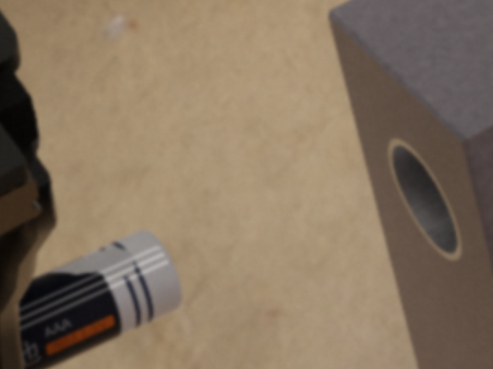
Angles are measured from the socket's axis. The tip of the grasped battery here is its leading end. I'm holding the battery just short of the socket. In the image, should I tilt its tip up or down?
Up

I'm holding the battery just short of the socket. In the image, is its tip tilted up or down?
Down

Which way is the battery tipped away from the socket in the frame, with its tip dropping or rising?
dropping

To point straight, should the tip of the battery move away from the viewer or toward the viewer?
toward

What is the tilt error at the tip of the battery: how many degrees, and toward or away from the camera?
4° away from the camera

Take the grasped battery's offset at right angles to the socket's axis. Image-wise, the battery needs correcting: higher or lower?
Lower

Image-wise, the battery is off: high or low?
High

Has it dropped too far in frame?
No
